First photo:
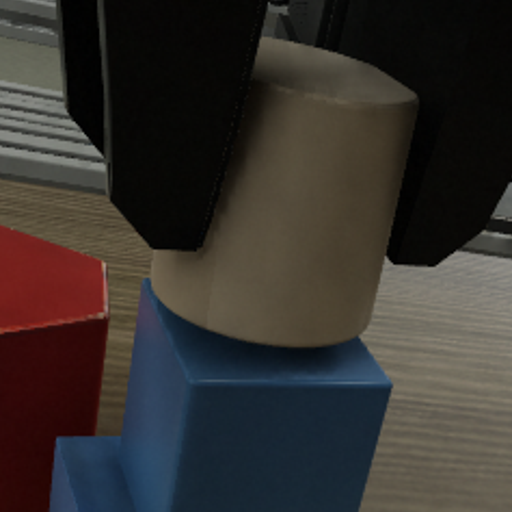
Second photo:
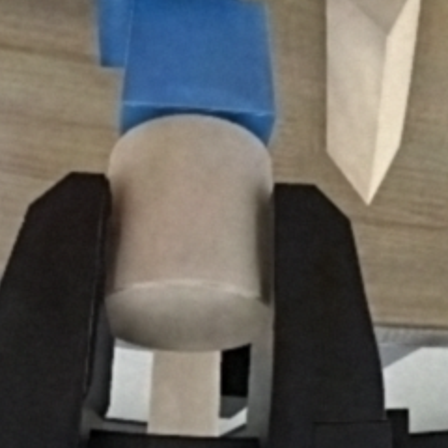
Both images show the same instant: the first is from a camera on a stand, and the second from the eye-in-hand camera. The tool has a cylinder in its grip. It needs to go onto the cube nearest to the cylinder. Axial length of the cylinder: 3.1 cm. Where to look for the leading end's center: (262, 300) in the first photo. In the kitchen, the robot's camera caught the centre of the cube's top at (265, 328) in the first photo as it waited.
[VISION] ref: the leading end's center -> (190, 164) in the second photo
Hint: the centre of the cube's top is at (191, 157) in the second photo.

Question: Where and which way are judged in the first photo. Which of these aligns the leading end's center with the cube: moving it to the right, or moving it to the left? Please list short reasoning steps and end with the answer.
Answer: Leading end at (262, 300), cube at (265, 328)
Gap along the axis ≈ 3.1 mm
Pushed straight on, it lands at (258, 321)
Its miss has a component of 8.0 px to the left
Scale that way ≈ 7.63 px/mm
Offset = 8.0 / 7.63 = 1.0 mm
Answer: Right
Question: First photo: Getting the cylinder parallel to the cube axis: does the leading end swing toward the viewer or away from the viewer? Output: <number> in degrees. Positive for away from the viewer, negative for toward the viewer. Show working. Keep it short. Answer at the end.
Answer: Leading end at (262, 300)
30 mm back along its center line: (302, 71)
If it were straight, that would be at (306, 73)
The difference has a component of 1.6 px away from the viewer
At about 1.91 px/mm, that's 1.6 / 1.91 = 0.8 mm
Its back end leans asin(0.8 / 30) = 2° that way, so its leading end points toward the viewer
Answer: +2
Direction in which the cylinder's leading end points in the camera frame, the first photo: [-0.24, 0.86, 0.46]
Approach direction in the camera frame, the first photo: [-0.26, 0.84, 0.48]
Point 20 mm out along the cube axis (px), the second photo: (188, 253)
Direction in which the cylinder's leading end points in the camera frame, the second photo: [0.08, -0.77, 0.64]
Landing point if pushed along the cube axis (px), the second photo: (190, 150)
